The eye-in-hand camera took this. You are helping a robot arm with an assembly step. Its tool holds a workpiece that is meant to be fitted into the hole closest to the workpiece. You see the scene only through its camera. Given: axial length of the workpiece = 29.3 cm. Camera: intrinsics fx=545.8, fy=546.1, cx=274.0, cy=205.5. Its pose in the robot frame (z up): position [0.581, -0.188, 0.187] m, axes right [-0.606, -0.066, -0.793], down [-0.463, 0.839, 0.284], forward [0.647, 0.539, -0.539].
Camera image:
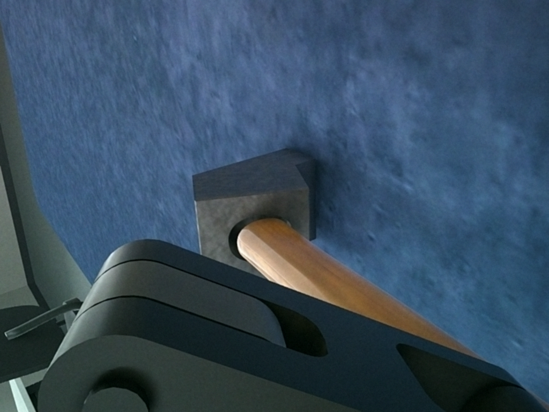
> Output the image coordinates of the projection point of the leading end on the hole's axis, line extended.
(262, 243)
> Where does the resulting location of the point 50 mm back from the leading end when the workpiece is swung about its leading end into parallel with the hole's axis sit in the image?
(282, 295)
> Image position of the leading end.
(263, 238)
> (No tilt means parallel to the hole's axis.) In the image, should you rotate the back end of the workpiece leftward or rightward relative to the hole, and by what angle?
Leftward, 13°
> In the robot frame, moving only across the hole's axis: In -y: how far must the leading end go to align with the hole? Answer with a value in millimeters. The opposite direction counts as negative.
-2.6
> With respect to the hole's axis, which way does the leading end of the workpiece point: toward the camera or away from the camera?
away
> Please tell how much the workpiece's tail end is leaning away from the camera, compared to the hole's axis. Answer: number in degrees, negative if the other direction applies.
-7
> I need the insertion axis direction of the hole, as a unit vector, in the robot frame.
[0.87, 0.16, -0.46]
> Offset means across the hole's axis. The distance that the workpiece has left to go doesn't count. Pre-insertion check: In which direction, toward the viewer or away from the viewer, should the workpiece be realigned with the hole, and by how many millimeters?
Away from the viewer, 2.5 mm
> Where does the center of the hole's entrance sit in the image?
(261, 238)
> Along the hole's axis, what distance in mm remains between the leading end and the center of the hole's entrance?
5.3 mm
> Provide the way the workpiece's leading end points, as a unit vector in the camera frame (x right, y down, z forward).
[-0.34, -0.22, 0.91]
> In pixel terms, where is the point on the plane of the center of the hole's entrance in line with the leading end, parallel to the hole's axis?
(261, 233)
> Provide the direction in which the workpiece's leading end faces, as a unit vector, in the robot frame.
[0.90, 0.33, -0.28]
